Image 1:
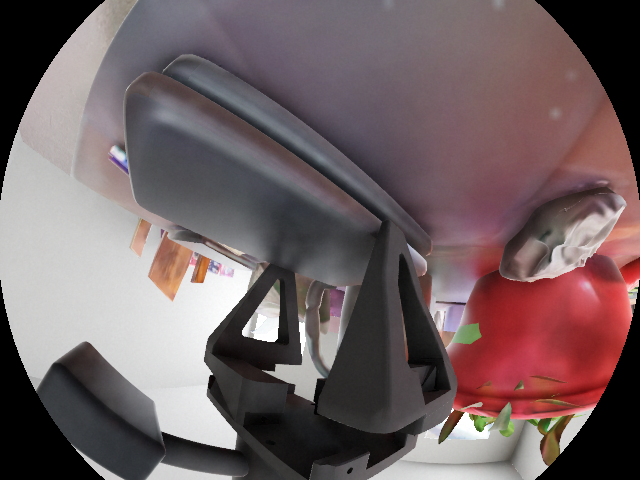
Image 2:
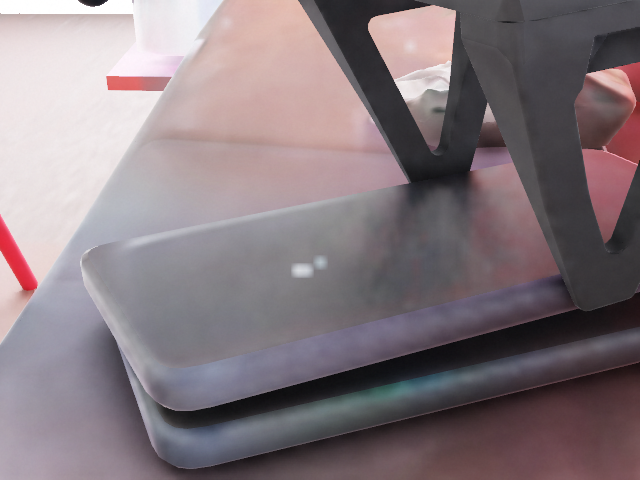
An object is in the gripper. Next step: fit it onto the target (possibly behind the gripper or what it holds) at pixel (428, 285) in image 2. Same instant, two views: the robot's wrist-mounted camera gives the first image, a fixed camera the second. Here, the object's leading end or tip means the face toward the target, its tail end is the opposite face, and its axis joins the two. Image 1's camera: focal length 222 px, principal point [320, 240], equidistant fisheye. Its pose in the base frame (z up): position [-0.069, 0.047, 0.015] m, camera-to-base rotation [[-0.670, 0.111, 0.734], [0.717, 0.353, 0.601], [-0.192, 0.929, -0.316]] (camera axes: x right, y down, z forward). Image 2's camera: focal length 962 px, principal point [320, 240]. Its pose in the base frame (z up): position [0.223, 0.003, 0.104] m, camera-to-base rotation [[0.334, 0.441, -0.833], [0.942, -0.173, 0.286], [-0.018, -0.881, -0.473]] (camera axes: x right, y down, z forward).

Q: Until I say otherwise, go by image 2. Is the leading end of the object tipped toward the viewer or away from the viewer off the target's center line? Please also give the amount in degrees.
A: Toward, 5.5 deg
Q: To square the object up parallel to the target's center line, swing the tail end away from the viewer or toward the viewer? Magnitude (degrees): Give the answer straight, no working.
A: Toward, 5.5 deg
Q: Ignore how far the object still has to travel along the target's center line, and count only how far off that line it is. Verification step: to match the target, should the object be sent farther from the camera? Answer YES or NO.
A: YES
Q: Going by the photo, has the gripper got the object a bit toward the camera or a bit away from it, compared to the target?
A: A bit toward the camera, 6.0 mm.
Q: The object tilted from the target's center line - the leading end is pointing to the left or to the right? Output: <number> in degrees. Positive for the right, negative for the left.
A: 4.5
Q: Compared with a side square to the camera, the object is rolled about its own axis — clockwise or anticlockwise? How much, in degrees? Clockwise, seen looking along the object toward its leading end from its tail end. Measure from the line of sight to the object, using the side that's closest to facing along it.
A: Anticlockwise, 23.3 deg
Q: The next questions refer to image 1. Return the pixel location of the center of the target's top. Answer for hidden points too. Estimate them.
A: [301, 212]
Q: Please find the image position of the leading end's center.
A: [285, 223]
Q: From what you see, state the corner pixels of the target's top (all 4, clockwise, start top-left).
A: [161, 60], [435, 256], [346, 262], [147, 169]
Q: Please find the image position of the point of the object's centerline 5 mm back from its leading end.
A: [283, 231]
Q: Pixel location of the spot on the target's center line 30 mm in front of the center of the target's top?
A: [288, 269]
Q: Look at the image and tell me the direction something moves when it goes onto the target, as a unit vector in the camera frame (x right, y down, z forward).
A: [0.19, -0.93, 0.32]
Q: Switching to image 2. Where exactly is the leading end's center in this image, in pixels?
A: [416, 272]
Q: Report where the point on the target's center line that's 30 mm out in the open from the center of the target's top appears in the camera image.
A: [432, 185]
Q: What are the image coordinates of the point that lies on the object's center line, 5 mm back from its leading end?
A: [415, 254]
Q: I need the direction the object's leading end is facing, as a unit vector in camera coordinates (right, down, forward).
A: [0.08, 0.92, 0.38]
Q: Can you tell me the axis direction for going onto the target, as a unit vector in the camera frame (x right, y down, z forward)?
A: [0.02, 0.88, 0.47]
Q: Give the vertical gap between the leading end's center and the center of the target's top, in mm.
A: 7.5 mm
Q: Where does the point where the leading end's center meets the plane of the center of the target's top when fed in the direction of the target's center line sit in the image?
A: [415, 296]
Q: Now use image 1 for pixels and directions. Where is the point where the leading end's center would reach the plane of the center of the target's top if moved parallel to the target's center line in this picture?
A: [289, 209]
